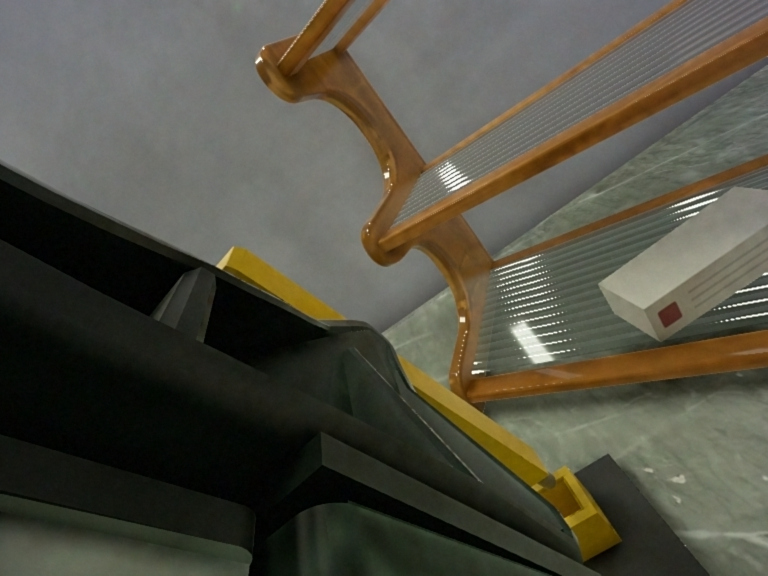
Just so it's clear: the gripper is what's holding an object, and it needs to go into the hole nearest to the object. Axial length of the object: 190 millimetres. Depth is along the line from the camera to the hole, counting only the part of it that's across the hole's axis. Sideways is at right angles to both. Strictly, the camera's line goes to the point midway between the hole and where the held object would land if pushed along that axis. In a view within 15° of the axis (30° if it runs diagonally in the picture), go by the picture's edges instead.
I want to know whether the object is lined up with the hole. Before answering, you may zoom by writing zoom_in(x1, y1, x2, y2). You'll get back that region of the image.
zoom_in(500, 400, 630, 530)
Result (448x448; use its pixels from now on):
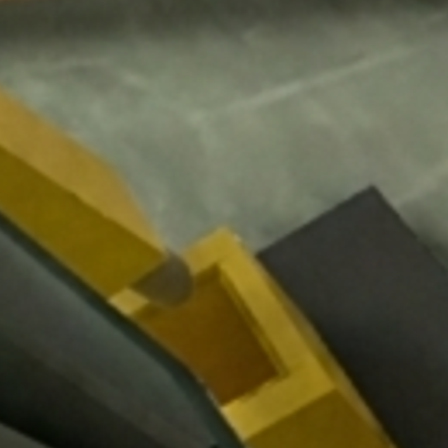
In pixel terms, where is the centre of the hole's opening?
[199, 346]
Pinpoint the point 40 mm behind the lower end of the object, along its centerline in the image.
[36, 197]
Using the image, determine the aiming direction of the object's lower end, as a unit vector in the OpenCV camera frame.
[0.69, 0.55, 0.47]
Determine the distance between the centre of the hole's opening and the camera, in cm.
22.6 cm
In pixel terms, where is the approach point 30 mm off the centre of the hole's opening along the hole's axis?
[102, 241]
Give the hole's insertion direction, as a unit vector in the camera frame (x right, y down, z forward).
[0.62, 0.69, 0.37]
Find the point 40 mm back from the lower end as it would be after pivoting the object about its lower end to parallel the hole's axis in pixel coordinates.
[44, 141]
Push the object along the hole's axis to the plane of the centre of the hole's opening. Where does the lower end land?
[183, 294]
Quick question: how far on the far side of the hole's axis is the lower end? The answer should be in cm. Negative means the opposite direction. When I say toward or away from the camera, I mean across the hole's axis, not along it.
+0.68
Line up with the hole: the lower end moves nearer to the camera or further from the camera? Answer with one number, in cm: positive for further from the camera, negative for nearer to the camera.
-0.68
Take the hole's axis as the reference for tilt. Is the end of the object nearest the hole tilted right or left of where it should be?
right
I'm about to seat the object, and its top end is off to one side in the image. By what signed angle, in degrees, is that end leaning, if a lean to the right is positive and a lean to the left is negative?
-9°
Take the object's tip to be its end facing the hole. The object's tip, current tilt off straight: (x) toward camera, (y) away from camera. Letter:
y
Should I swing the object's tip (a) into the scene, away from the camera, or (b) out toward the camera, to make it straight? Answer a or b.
b
